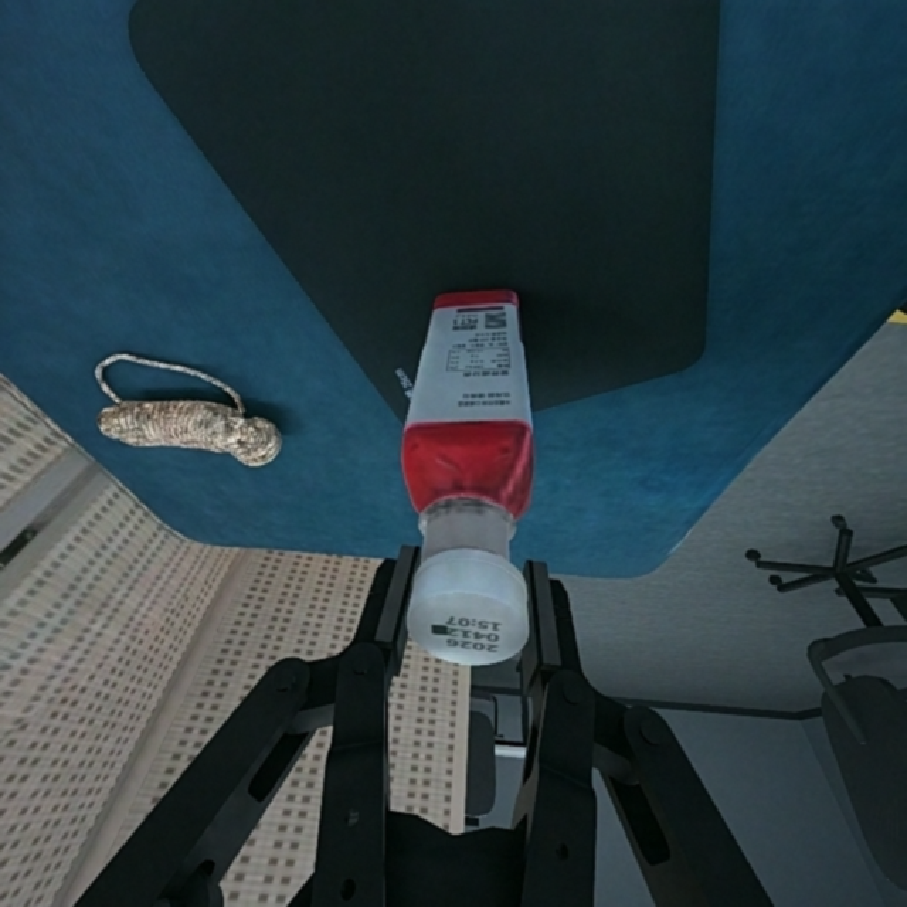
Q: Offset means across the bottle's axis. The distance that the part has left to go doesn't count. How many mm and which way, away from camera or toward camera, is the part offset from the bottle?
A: 2.5 mm toward the camera.
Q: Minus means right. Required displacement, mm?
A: 2.1 mm
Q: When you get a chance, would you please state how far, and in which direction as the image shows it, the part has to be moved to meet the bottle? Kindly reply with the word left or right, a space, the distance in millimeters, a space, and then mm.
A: left 2.1 mm
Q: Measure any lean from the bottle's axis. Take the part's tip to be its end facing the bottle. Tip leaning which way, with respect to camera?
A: Away from the camera.
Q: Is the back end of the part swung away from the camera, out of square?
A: No
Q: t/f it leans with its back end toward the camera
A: true
